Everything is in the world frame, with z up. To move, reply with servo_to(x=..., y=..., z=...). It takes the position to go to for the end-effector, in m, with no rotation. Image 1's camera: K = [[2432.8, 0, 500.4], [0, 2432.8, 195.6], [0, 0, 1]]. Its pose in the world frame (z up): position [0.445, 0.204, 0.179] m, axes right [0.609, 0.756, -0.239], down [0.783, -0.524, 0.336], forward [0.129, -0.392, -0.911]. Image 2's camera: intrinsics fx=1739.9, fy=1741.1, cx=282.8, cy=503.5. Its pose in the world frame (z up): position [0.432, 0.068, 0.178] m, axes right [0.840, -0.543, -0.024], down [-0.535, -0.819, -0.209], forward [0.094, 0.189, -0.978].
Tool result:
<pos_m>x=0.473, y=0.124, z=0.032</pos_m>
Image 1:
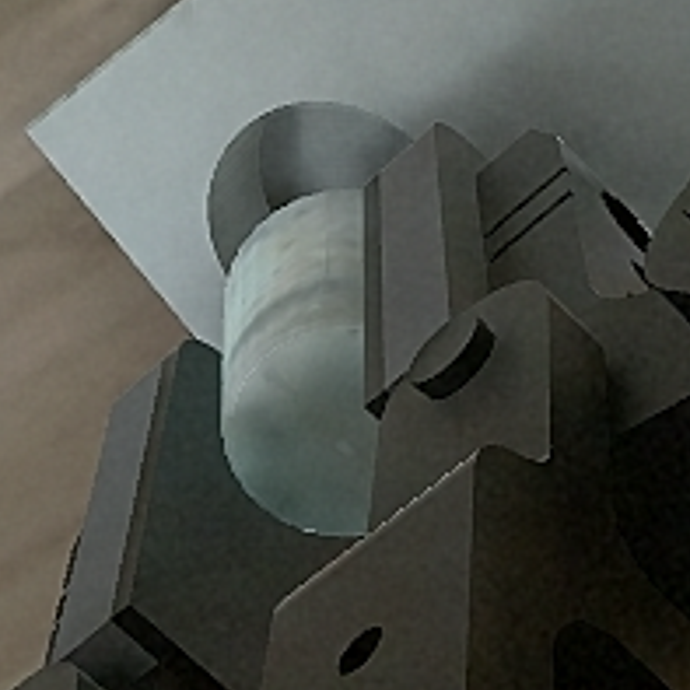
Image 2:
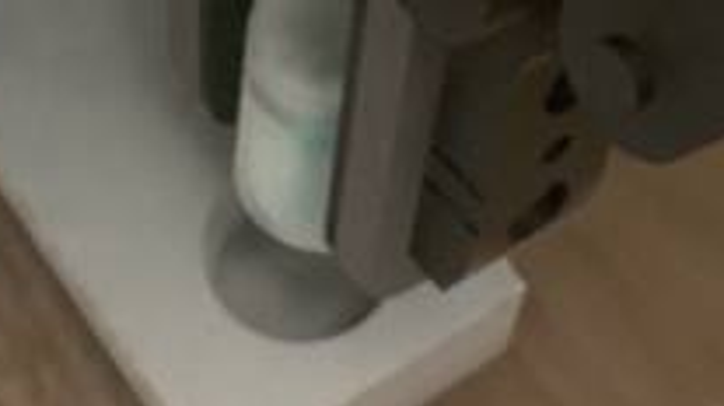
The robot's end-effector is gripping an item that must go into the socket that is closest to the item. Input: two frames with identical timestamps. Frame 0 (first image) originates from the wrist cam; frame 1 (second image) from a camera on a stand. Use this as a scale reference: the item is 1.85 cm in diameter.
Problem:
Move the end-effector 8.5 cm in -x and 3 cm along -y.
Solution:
servo_to(x=0.388, y=0.094, z=0.032)
